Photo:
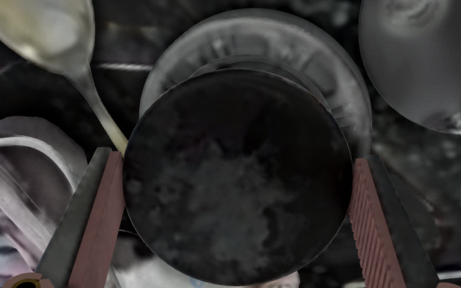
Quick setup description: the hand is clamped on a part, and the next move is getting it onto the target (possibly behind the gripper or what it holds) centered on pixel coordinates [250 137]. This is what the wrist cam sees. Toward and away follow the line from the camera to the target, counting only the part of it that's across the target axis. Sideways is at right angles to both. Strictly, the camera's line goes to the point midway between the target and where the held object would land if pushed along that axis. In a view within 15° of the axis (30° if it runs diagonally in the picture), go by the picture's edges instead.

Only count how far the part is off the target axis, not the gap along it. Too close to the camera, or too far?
Too far.

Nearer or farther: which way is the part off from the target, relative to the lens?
Farther

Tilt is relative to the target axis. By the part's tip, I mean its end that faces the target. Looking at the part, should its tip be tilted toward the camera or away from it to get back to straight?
toward

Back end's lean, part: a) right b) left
a
